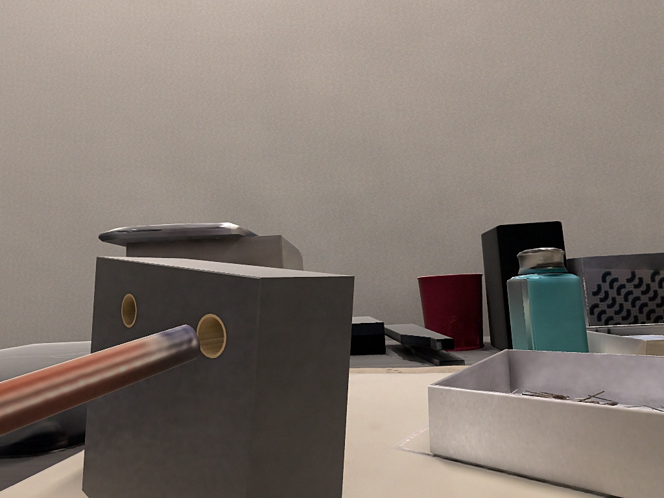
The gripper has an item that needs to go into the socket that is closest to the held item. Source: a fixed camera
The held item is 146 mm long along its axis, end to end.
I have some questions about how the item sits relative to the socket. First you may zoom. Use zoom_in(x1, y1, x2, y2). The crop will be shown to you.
zoom_in(0, 148, 350, 498)
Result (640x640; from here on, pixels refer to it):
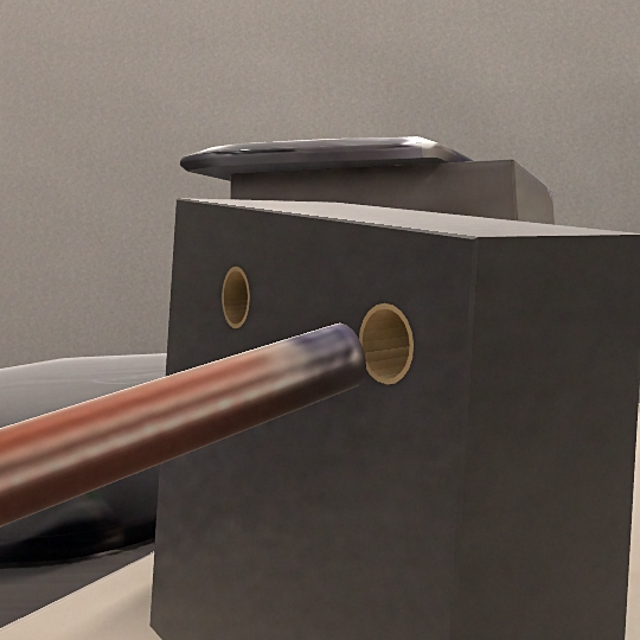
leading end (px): (346, 354)
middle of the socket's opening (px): (385, 343)
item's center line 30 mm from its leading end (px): (78, 449)
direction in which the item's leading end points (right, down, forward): [0.62, -0.14, 0.77]
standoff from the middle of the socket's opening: 8.0 mm
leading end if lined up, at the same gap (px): (333, 350)
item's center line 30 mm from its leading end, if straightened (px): (73, 394)
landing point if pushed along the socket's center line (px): (398, 347)
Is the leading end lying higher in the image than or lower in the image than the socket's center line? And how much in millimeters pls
lower, 0.8 mm
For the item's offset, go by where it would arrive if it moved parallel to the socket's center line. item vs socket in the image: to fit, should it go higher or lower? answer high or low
high
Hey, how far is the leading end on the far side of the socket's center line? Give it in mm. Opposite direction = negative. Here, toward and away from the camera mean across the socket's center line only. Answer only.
-3.2
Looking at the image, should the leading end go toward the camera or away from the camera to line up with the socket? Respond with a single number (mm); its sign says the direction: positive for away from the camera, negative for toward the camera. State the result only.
+3.2
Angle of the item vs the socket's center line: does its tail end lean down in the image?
yes
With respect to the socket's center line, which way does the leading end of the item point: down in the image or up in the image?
up
